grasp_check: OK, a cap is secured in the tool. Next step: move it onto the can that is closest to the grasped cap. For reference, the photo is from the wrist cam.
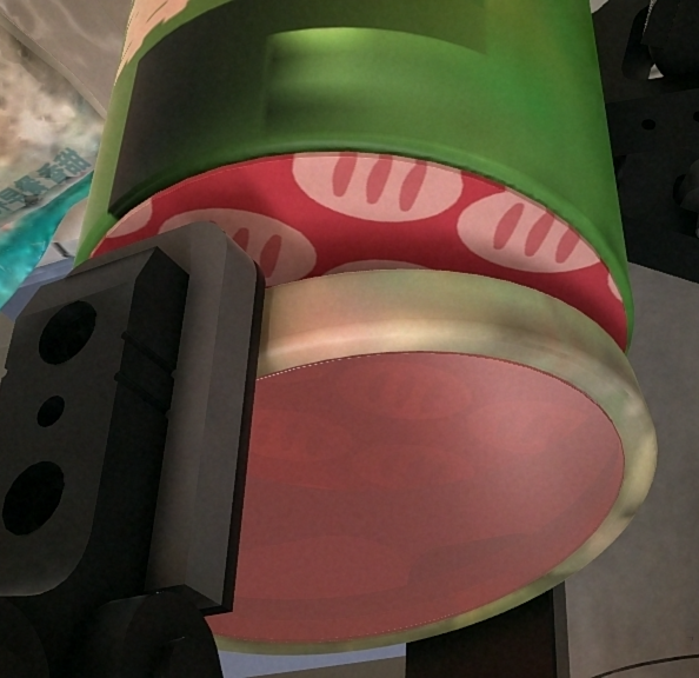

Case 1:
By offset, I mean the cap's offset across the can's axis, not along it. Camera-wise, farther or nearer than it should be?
Farther
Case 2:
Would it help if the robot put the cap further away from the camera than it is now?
No
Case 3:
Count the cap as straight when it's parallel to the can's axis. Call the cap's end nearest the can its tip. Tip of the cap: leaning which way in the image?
Left
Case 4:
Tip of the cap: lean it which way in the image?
Right
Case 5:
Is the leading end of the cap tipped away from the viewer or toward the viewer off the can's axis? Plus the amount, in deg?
away, 3°
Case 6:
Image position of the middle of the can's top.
(349, 355)
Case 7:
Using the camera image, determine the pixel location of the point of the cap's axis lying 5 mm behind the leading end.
(358, 500)
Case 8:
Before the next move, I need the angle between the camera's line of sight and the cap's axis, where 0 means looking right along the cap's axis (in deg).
57°
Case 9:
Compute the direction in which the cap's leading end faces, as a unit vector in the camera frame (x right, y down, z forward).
[-0.14, -0.77, 0.63]
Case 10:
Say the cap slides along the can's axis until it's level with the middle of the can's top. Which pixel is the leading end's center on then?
(355, 400)
